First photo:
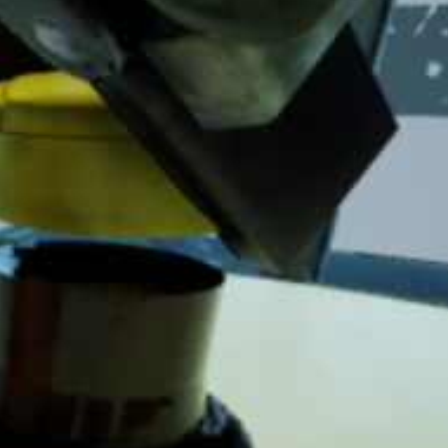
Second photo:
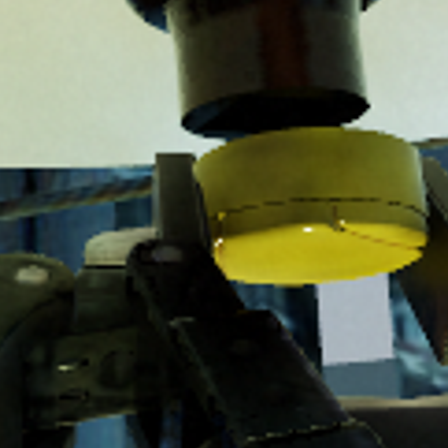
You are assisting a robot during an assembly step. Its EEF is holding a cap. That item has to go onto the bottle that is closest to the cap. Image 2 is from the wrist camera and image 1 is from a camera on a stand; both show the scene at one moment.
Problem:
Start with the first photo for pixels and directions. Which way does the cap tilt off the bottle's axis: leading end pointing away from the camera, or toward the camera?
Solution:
away
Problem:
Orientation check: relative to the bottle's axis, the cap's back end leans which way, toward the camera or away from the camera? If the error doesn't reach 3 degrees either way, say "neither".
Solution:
toward
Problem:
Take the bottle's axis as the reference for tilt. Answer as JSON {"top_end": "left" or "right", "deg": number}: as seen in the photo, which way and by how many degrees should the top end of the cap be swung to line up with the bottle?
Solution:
{"top_end": "right", "deg": 2}
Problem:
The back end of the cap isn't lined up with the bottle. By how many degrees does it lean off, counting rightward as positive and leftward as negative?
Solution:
-2°
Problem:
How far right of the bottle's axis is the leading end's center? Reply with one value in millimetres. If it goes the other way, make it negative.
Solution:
0.2
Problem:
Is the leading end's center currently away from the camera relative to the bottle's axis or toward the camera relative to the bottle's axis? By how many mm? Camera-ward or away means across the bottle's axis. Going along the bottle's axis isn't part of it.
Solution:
away, 7.6 mm
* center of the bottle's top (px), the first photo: [100, 263]
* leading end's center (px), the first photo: [110, 200]
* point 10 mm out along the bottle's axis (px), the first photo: [110, 190]
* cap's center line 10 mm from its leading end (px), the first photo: [117, 128]
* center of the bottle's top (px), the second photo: [275, 116]
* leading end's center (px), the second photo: [305, 166]
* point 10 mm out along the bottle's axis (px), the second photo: [280, 175]
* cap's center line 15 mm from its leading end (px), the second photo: [311, 252]
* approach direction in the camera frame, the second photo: [-0.05, -0.98, 0.19]
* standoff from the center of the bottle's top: 7.7 mm
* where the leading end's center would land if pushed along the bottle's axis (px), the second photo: [301, 123]
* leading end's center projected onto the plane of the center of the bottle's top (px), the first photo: [103, 252]
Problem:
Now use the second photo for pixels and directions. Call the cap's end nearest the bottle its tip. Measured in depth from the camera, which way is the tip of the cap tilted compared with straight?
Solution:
Away from the camera
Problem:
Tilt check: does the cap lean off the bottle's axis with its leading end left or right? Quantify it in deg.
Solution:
right, 2 degrees
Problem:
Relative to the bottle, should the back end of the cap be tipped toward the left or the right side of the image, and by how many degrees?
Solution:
Toward the right side, 2 degrees
